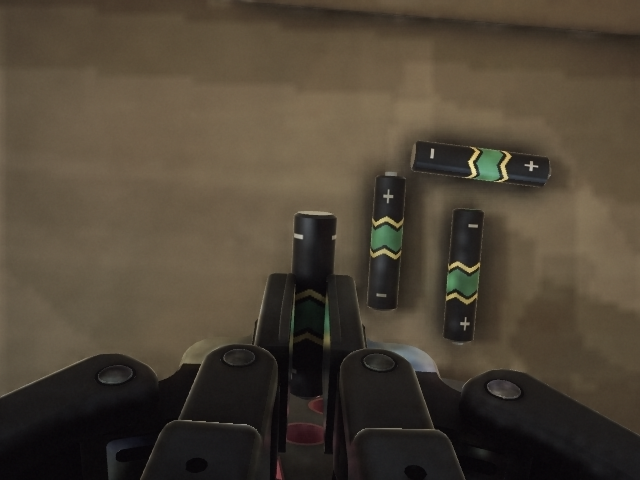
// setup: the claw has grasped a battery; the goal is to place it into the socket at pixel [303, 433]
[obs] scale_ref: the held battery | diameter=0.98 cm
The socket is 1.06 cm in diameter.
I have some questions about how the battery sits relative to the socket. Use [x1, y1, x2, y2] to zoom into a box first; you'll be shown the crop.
[160, 210, 430, 480]
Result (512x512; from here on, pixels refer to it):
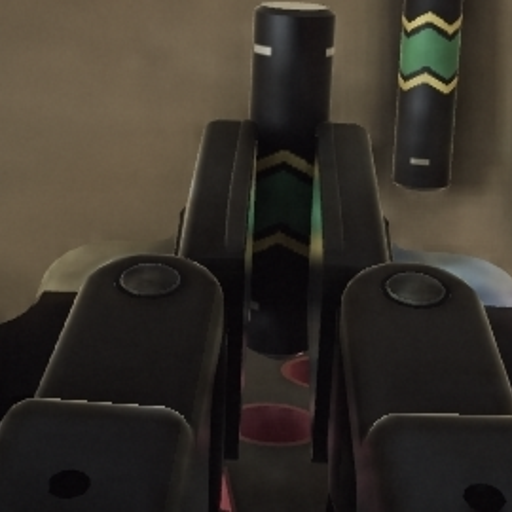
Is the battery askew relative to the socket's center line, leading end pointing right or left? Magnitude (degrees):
Right, 1 deg
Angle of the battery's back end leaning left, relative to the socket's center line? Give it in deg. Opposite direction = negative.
1
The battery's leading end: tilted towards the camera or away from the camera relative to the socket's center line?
Away
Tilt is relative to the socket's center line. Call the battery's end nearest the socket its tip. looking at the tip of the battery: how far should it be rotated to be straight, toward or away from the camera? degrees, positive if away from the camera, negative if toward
-4°
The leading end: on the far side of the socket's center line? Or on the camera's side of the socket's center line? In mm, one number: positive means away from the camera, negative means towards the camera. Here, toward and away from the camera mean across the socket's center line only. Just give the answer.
7.2
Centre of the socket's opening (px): [272, 423]
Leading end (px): [277, 353]
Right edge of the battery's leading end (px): [311, 355]
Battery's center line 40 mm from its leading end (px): [293, 35]
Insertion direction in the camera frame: [-0.07, 0.99, 0.09]
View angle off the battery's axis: 67 deg
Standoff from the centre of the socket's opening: 5.9 mm
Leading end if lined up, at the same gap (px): [276, 375]
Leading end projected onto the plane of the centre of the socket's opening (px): [273, 400]
